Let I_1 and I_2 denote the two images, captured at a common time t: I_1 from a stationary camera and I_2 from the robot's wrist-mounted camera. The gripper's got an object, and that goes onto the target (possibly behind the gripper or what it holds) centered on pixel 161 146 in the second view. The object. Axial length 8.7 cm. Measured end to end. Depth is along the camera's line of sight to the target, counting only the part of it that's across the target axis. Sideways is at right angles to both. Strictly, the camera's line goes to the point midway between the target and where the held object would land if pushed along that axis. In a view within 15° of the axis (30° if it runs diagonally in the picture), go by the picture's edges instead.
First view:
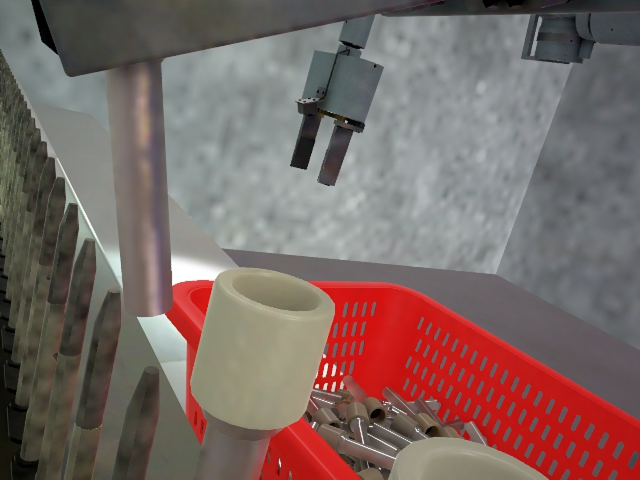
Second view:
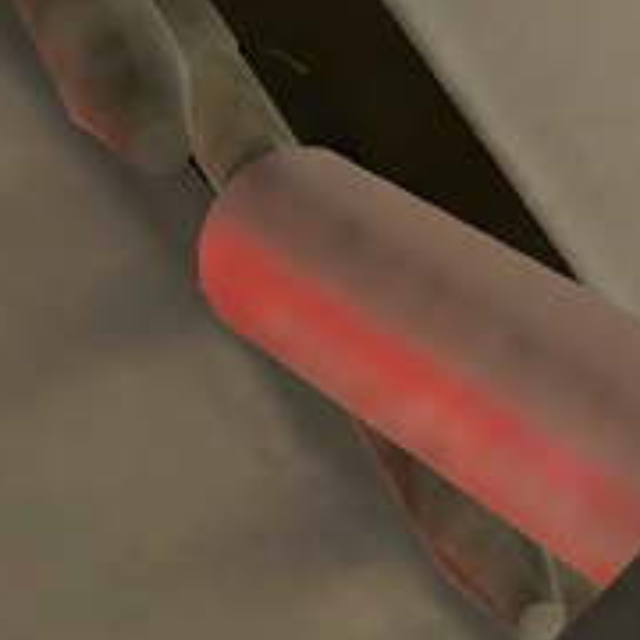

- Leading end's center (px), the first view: [149, 306]
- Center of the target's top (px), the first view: [151, 369]
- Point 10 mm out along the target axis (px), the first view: [159, 336]
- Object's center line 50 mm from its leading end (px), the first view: [135, 108]
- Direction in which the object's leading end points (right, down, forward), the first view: [-0.04, 0.94, 0.34]
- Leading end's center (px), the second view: [290, 243]
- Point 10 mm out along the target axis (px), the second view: [195, 209]
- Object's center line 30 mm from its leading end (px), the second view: [563, 412]
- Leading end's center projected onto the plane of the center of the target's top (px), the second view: [220, 129]
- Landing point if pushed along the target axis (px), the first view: [136, 367]
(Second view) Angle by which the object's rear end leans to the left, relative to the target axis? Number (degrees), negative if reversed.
-14.0
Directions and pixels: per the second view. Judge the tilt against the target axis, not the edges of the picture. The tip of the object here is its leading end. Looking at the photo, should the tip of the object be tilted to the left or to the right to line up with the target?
To the right.
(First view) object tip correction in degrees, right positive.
-13.6
